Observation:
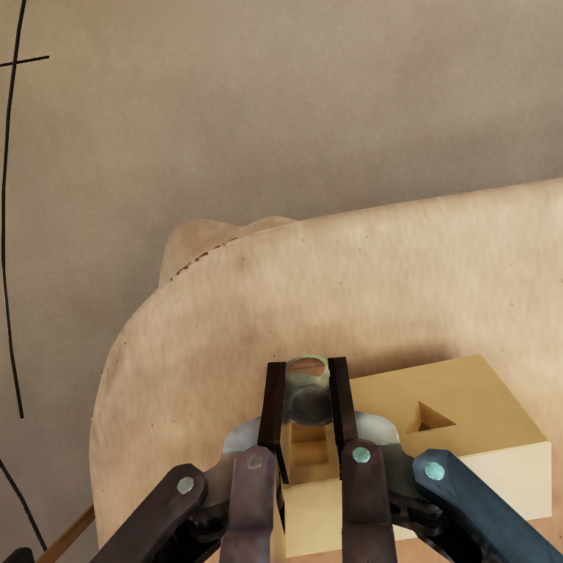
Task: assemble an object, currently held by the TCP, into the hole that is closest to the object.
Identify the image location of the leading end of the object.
(315, 410)
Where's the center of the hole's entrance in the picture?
(298, 442)
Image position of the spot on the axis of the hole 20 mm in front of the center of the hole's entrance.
(286, 402)
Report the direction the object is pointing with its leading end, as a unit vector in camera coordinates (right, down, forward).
[0.22, 0.90, 0.37]
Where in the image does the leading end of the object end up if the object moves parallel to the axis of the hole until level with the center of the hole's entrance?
(323, 439)
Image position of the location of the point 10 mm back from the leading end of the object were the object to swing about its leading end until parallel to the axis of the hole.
(309, 389)
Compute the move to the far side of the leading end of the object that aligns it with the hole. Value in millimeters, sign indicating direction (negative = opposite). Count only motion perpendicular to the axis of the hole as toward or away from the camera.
2.1
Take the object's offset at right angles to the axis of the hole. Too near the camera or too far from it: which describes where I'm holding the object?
Too near the camera.
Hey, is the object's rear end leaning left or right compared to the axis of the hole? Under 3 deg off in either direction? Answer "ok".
ok
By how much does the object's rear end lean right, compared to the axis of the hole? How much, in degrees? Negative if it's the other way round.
1
